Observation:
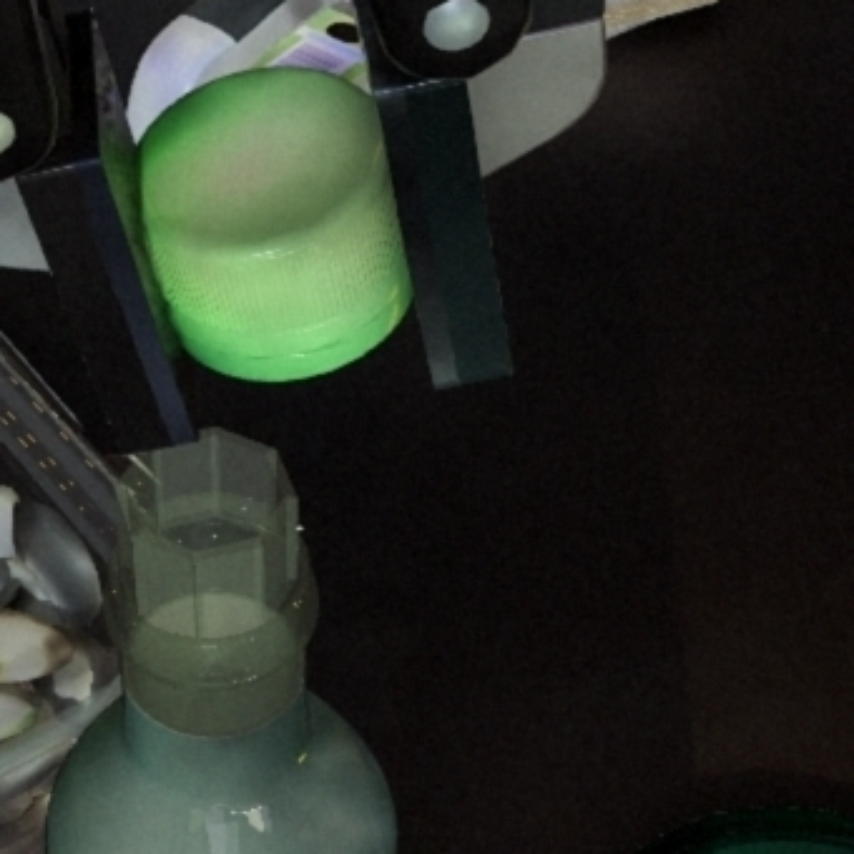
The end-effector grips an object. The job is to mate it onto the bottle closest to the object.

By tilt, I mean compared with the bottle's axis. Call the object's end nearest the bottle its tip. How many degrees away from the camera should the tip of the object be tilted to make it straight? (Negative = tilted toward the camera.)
-7°

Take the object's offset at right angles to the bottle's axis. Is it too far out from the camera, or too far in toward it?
Too far in toward the camera, 6.1 mm.

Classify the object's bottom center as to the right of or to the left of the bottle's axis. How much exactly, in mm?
Right, 9.4 mm

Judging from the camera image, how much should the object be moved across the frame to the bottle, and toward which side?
9.4 mm toward the left
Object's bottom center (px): (290, 282)
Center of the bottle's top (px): (205, 491)
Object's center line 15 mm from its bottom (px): (261, 174)
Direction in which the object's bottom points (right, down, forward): [0.25, 0.64, 0.73]
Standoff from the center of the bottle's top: 36.3 mm
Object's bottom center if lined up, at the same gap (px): (194, 245)
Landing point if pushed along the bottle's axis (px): (290, 531)
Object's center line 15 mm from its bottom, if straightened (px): (290, 159)
